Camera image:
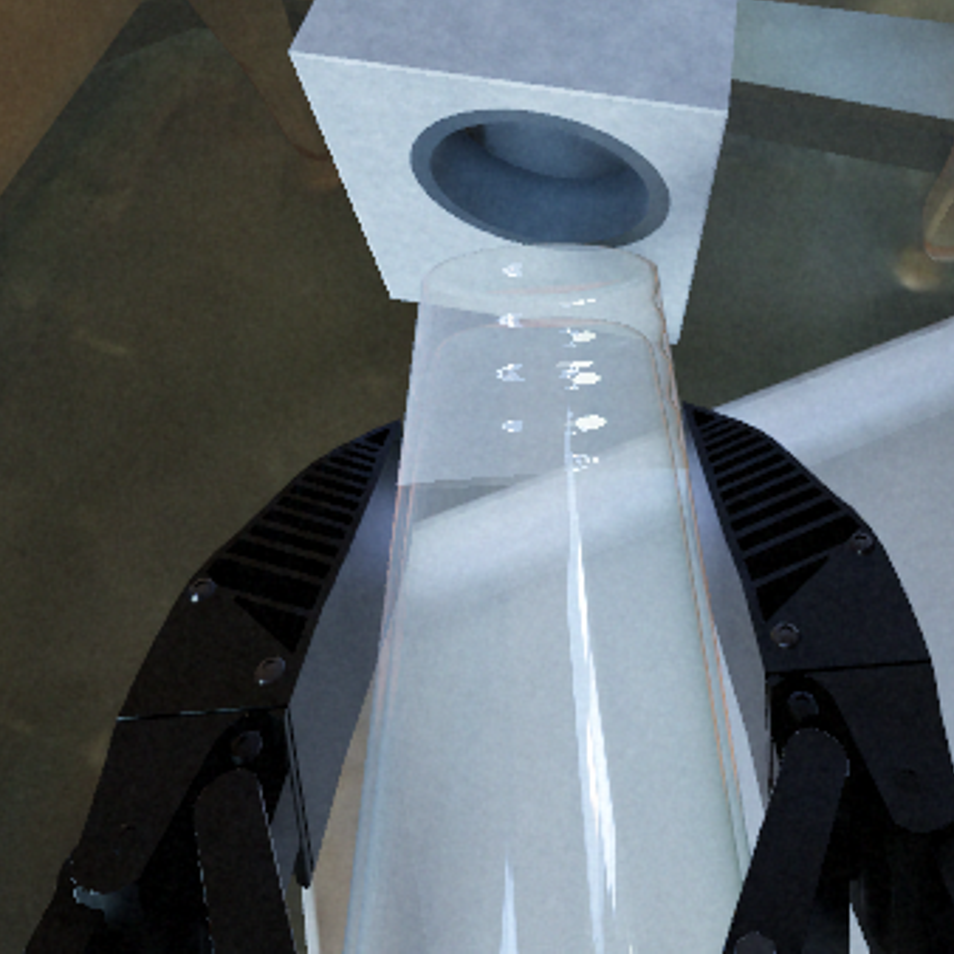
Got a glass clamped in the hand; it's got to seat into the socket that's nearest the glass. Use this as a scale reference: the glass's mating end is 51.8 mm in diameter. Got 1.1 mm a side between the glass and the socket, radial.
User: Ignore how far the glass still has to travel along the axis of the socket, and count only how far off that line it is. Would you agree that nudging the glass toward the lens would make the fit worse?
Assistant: Yes
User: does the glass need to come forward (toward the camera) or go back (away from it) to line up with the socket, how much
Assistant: back, 13.7 mm
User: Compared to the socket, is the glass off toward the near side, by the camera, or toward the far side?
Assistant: Toward the near side, 13.7 mm.
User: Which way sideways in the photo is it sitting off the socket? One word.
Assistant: right
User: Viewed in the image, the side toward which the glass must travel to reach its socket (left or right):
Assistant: Left
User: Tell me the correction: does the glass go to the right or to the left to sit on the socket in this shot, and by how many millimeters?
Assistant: To the left, 4.6 millimeters
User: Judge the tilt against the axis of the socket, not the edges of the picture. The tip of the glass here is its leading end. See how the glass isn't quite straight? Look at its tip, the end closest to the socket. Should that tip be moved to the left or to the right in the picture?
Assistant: Right
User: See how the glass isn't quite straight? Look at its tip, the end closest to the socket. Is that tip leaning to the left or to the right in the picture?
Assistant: Left
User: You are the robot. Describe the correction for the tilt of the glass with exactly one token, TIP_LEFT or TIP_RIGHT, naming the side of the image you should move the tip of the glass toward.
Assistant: TIP_RIGHT
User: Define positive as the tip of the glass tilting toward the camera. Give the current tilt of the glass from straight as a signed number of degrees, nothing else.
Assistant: 10
